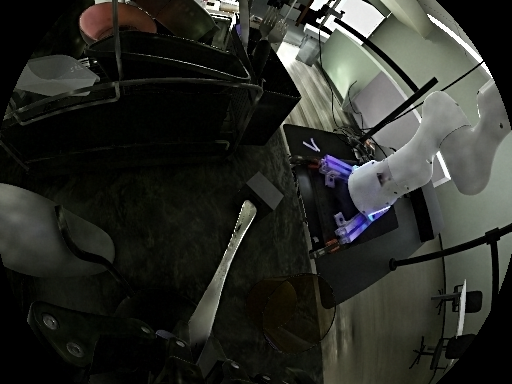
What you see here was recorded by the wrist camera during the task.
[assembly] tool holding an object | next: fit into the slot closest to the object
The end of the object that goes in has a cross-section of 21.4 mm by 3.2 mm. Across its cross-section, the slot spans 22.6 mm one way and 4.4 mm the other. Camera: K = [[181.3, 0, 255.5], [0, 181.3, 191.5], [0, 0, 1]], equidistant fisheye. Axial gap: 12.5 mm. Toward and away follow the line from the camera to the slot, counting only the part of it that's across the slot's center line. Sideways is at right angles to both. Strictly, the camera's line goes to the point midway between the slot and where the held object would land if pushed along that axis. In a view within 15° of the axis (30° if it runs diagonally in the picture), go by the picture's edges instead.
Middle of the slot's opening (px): (255, 200)
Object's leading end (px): (251, 203)
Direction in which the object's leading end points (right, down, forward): [0.22, -0.50, 0.84]
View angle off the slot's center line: 45.9°
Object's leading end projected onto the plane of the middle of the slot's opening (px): (256, 198)
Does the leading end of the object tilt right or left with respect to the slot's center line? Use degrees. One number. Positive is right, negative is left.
-10.9
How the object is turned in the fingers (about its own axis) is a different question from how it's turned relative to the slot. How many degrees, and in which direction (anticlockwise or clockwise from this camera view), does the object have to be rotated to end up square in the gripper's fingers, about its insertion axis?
10.3°, anticlockwise
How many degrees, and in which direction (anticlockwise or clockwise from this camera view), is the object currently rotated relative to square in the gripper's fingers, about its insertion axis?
10.3°, clockwise
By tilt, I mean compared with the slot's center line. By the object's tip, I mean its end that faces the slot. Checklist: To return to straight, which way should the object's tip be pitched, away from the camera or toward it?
The tip should be pitched 11.9° toward the camera.
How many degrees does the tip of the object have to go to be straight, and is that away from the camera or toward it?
11.9°, toward the camera
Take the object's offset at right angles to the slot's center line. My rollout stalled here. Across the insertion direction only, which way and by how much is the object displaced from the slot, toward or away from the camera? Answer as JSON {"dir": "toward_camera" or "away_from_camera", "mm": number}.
{"dir": "toward_camera", "mm": 3.1}
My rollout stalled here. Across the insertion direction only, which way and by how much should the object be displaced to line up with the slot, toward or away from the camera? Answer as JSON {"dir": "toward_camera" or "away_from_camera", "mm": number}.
{"dir": "away_from_camera", "mm": 3.1}
